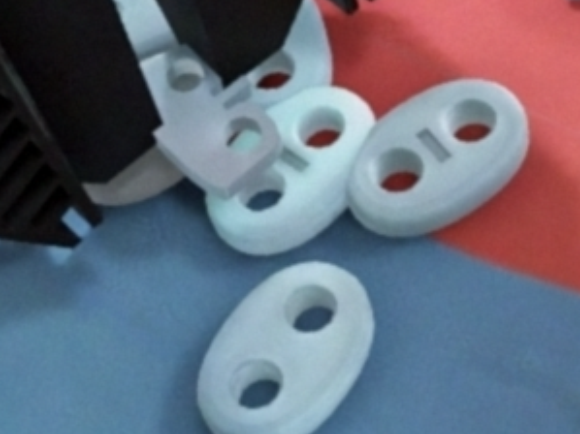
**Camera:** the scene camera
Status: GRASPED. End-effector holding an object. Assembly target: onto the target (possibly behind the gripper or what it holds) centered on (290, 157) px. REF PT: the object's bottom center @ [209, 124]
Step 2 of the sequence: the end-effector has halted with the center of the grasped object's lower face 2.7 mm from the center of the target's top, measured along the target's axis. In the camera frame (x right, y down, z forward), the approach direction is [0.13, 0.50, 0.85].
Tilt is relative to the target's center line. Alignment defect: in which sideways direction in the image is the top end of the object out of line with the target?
Right
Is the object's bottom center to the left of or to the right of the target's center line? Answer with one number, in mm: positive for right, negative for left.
-7.3
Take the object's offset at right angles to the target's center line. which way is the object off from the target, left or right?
left
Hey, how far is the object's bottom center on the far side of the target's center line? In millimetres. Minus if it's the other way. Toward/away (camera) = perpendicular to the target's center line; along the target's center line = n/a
6.4
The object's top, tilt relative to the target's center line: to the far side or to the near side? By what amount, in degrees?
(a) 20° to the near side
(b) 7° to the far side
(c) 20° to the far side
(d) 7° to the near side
d
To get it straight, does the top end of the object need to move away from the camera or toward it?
Away
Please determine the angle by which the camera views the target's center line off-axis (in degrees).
34°
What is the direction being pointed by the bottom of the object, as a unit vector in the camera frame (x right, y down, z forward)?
[0.03, 0.43, 0.90]
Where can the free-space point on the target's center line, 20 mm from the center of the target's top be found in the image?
[255, 56]
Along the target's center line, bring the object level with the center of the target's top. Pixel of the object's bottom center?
[214, 136]
